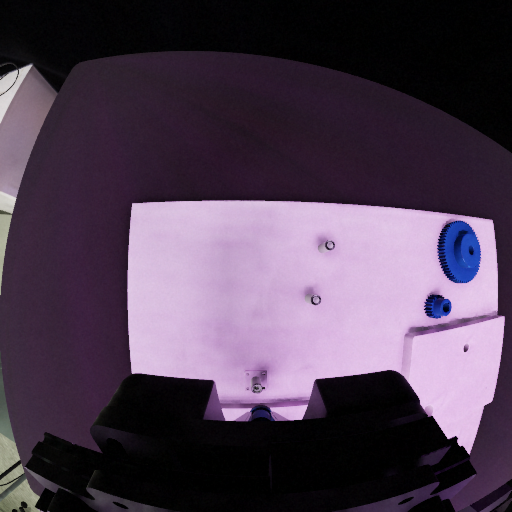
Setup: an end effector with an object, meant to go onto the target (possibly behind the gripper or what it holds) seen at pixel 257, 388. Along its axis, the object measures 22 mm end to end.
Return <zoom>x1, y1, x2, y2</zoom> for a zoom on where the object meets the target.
<zoom>220, 350, 320, 450</zoom>
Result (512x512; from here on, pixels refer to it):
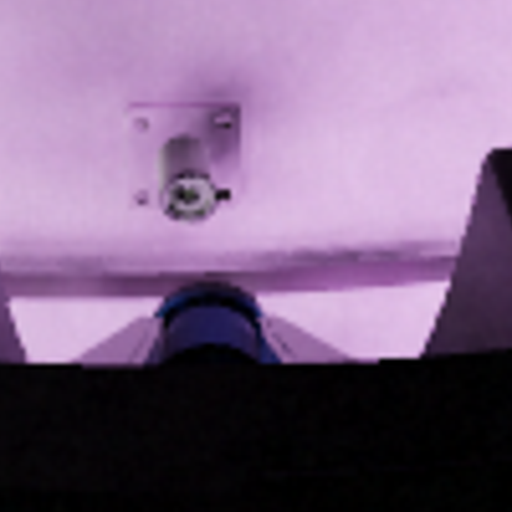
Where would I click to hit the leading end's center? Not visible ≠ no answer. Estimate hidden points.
(209, 326)
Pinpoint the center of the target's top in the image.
(189, 199)
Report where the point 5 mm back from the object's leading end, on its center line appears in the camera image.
(209, 347)
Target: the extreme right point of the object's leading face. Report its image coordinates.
(267, 319)
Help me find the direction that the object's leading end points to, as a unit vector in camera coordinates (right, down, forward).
[0.01, 0.06, 1.00]
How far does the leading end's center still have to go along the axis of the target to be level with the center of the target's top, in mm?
26.4 mm
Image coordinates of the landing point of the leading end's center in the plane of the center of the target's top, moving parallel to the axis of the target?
(195, 239)
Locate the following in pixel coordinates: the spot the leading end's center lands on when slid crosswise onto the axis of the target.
(202, 282)
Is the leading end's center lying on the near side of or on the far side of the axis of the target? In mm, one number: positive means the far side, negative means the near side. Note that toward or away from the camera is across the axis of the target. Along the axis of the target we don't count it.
6.6
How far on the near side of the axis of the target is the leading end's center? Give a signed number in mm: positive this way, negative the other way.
-6.6
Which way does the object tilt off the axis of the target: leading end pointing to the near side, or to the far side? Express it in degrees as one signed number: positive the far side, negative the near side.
-2
